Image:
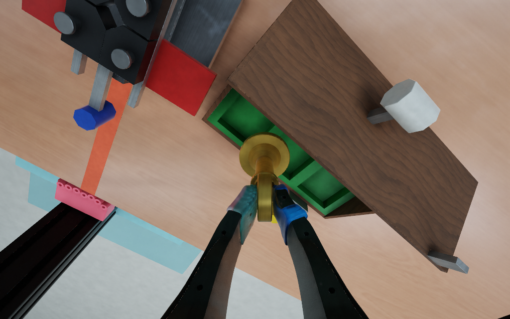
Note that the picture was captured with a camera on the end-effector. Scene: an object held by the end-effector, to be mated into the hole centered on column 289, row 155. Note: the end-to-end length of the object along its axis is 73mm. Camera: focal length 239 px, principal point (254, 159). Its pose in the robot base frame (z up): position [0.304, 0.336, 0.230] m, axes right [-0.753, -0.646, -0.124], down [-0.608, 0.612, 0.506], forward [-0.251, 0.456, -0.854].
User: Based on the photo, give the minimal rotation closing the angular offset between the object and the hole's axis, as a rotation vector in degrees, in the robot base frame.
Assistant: [-7, 1, 0]
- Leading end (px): (264, 155)
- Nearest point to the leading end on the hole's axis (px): (289, 180)
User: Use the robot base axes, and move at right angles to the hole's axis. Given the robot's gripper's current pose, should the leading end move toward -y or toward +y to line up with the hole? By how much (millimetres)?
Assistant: +y, 3.3 mm
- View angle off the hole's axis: 29°
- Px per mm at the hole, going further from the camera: 0.9
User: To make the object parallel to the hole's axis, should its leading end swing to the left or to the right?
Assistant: Right
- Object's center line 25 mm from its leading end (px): (264, 169)
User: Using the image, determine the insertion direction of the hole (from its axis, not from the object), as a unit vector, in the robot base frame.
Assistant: [0.00, 0.00, -1.00]
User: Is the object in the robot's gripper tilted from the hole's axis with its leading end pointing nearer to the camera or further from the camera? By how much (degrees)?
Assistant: Further, 5°
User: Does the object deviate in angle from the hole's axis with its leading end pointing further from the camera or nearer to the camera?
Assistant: Further
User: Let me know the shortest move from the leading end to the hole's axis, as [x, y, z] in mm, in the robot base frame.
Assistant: [-31.4, 3.3, 0.0]
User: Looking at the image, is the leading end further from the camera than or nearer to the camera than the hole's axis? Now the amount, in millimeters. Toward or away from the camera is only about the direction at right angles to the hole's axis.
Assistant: Nearer, 22.5 mm
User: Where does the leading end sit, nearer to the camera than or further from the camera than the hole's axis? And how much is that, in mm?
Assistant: Nearer, 22.5 mm
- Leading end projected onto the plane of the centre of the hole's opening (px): (268, 133)
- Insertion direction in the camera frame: [0.12, -0.51, 0.85]
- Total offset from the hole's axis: 31.5 mm
